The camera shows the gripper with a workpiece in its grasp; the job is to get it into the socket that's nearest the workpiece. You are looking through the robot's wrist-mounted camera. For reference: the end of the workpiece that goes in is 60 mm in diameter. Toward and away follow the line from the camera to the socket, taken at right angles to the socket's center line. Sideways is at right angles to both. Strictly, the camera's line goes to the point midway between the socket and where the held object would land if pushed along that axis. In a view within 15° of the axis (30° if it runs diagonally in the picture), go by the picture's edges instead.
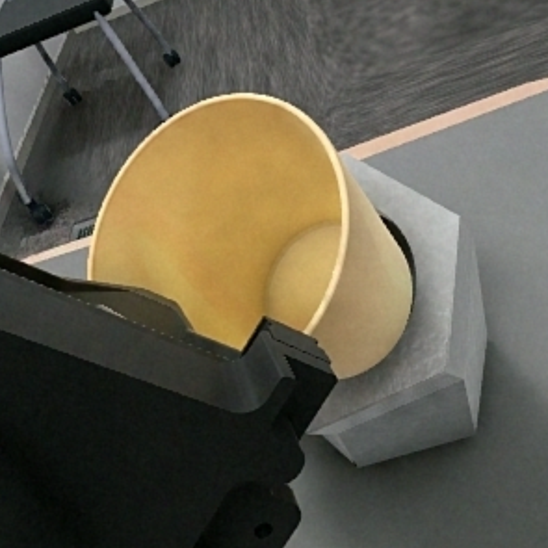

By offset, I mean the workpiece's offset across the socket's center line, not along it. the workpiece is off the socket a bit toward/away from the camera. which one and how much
toward, 5 mm
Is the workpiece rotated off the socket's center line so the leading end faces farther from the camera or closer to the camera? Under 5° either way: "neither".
neither
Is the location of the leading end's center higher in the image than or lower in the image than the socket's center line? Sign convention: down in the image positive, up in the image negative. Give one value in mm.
+2
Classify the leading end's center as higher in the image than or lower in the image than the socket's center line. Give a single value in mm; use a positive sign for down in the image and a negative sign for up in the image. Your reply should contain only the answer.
+2
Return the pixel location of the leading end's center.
(334, 295)
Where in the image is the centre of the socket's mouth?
(327, 284)
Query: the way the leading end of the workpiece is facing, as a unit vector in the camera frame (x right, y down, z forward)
[0.47, 0.28, 0.84]
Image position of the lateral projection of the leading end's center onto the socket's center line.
(325, 283)
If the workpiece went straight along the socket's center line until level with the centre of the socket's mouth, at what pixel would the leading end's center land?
(336, 296)
